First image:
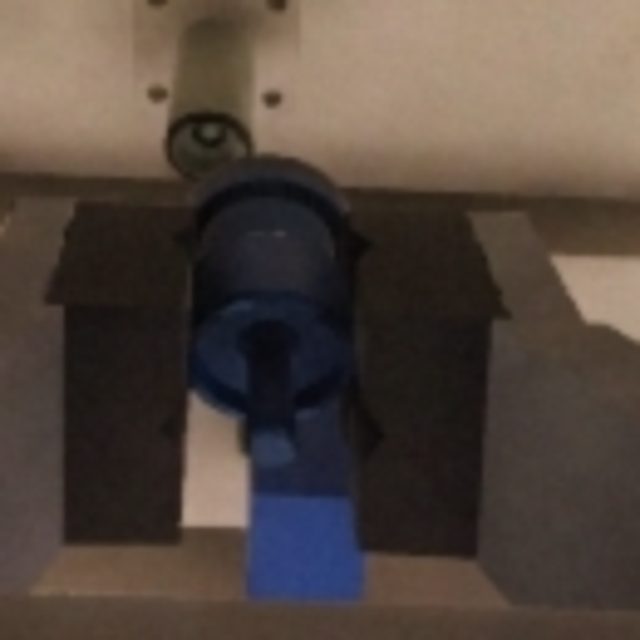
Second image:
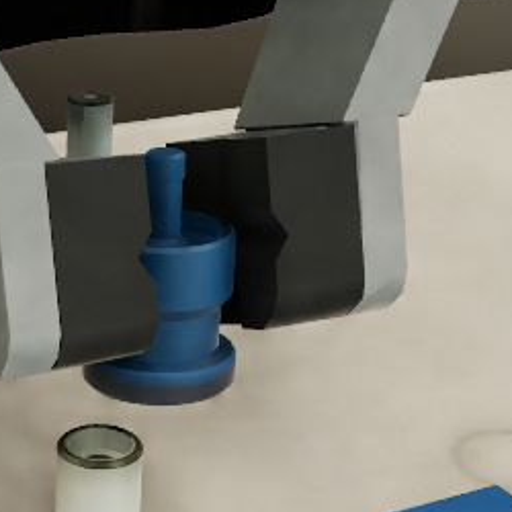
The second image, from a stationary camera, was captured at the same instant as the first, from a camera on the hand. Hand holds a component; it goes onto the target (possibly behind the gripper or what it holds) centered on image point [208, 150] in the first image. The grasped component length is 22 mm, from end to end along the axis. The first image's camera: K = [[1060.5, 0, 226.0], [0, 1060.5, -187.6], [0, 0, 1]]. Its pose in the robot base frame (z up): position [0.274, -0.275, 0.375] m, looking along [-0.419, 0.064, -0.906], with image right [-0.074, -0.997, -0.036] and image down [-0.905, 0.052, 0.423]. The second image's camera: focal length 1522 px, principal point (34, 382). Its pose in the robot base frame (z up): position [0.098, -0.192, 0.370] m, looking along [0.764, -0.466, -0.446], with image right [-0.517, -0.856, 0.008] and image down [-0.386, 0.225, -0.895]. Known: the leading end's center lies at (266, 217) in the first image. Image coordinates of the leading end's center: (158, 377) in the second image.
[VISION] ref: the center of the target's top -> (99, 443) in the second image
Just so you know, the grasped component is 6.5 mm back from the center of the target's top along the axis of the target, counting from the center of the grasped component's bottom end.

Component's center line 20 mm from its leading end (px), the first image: (270, 422)
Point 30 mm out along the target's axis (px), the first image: (185, 468)
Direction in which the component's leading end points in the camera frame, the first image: [0.02, -0.36, 0.93]
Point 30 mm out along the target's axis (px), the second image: (109, 143)
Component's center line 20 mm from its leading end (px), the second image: (163, 173)
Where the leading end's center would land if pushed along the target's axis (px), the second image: (155, 437)
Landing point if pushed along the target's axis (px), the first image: (266, 163)
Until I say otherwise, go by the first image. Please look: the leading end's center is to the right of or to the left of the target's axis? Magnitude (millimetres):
Right, 5.4 mm
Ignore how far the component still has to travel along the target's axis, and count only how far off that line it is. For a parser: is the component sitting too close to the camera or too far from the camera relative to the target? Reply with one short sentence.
It is too far from the camera.
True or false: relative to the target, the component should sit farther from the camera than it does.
False
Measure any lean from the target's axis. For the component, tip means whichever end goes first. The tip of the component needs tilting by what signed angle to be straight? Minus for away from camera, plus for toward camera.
+4°
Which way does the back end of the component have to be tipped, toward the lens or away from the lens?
Away from the lens
